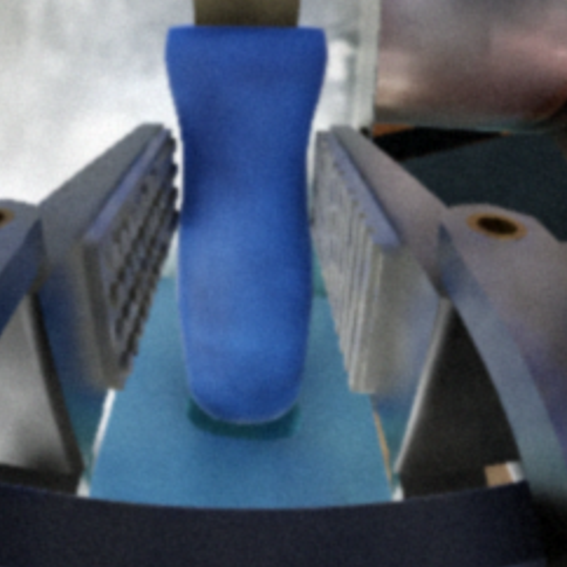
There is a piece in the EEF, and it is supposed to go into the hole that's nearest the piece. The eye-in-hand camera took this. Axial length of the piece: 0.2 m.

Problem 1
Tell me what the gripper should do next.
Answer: Tilt the piece's rear end 7.9 degrees to the right, pivoting on its leading end. Move the piece 1.8 mm further from the camera. Then guide it straight in.
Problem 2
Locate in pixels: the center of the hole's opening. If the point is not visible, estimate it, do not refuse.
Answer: [244, 411]
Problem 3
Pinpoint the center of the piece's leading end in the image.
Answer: [245, 413]
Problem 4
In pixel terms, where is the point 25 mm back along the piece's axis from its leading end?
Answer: [244, 352]
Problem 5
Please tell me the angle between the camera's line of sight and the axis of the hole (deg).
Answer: 40.1
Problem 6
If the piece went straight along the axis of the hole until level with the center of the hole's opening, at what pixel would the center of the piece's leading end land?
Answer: [244, 416]
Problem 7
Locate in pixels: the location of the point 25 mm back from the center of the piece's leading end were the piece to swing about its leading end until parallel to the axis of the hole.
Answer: [258, 353]
